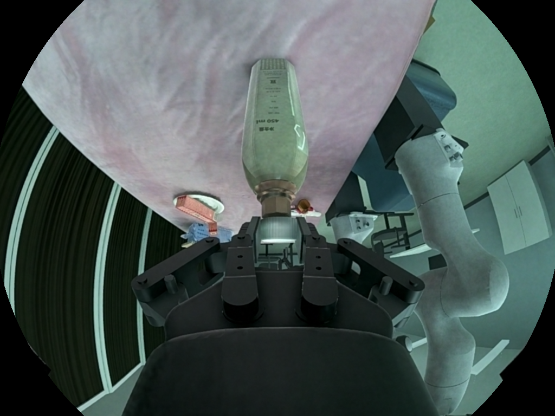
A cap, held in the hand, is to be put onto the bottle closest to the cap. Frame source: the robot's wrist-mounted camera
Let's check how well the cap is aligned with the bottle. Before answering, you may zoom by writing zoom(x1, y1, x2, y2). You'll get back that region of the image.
zoom(220, 180, 320, 280)
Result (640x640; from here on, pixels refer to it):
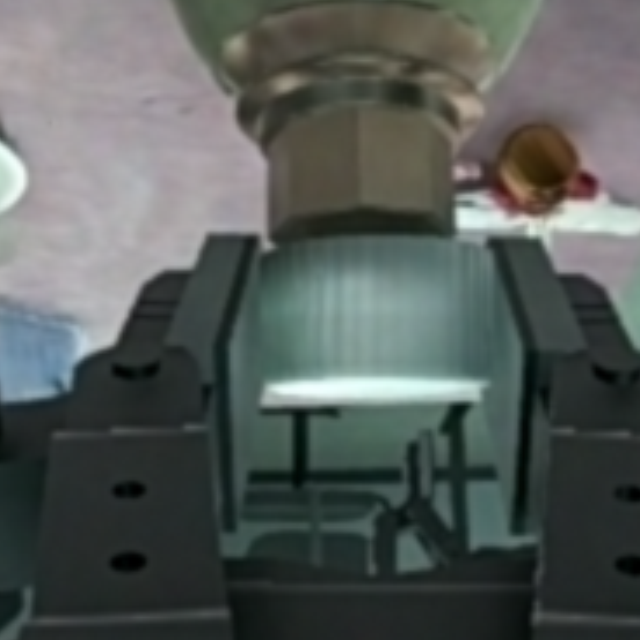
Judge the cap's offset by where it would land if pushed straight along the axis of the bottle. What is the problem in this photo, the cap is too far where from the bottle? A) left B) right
B
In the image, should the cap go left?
Yes
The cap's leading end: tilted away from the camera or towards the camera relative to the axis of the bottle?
Towards
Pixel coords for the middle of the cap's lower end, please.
[376, 256]
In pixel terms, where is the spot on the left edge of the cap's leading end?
[259, 258]
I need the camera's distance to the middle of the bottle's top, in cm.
15.5 cm
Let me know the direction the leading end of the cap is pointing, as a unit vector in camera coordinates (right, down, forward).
[-0.01, -0.97, 0.23]
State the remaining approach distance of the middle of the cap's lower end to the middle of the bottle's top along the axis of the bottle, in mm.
2.6 mm
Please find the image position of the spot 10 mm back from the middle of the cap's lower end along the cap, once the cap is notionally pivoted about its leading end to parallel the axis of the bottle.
[378, 335]
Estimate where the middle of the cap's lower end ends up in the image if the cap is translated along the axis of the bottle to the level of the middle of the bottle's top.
[376, 236]
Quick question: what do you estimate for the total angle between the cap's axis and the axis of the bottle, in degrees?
8.8°
